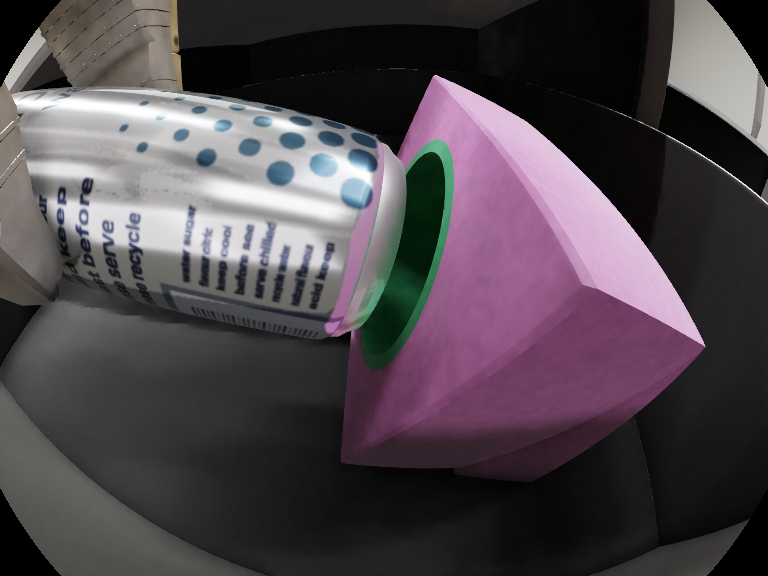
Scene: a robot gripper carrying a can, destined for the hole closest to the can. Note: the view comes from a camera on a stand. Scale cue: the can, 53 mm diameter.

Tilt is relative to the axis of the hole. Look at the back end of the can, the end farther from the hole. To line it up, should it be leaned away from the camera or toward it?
Away

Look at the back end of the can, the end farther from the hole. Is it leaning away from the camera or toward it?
Toward it

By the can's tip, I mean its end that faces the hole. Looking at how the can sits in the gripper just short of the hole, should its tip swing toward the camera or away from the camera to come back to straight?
Its tip should swing 6° toward the camera.
